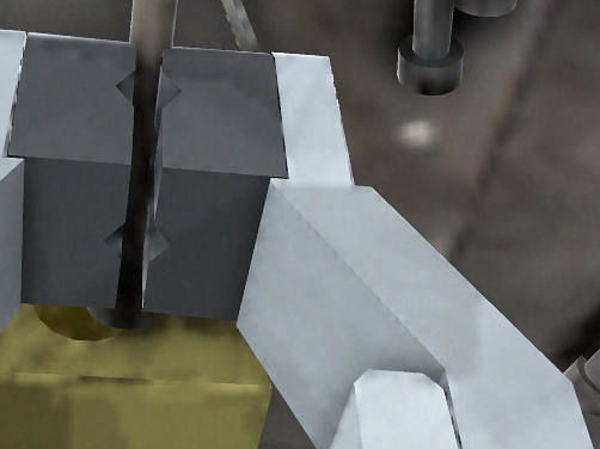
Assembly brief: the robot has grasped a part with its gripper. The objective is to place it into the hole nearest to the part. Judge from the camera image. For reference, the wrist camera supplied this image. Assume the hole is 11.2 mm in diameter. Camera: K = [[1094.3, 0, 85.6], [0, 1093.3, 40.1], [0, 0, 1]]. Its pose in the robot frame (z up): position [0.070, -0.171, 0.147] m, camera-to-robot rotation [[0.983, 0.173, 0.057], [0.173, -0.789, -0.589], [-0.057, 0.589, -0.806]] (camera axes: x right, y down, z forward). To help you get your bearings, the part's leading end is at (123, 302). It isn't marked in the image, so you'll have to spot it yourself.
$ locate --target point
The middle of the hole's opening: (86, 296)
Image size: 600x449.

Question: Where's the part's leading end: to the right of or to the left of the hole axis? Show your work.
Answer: Leading end at (123, 302), hole at (86, 296)
Gap along the axis ≈ 3.6 mm
Pushed straight in, it lands at (120, 325)
Its miss has a component of 37.1 px right
Scale that way ≈ 9.79 px/mm
Offset = 37.1 / 9.79 = 3.8 mm
Final answer: right
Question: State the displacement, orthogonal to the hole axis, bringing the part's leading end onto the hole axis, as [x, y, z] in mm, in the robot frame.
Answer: [-3.6, -0.4, -3.4]
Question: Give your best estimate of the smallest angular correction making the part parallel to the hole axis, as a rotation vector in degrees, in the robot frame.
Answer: [8, 1, 0]
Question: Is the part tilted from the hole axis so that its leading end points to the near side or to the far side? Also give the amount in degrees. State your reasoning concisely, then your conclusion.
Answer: Leading end at (123, 302)
20 mm back along its center line: (141, 132)
If it were straight, that would be at (141, 152)
The difference has a component of 21.8 px to the far side
At about 7.41 px/mm, that's 21.8 / 7.41 = 2.9 mm
Its tail end leans asin(2.9 / 20) = 8° that way, so its leading end points to the near side
Final answer: near side, 8°
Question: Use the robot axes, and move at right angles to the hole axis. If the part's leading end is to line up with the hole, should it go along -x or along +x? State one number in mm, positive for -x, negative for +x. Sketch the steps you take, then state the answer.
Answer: Move right ≈ -3.8 mm, along [0.99, 0.12, 0.04]
Move to the far side ≈ 3.3 mm, along [0.04, 0.00, -1.00]
x: -3.8 × 0.99 + 3.3 × 0.04 = -3.6 mm
Final answer: 3.6
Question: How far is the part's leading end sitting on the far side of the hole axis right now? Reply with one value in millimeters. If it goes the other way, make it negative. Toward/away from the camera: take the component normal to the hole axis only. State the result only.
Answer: -3.3
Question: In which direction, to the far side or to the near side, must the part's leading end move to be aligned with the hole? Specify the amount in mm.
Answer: far side, 3.3 mm
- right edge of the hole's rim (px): (141, 302)
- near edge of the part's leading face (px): (121, 329)
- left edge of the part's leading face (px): (84, 298)
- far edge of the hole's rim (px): (91, 255)
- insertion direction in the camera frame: [-0.06, 0.80, 0.59]
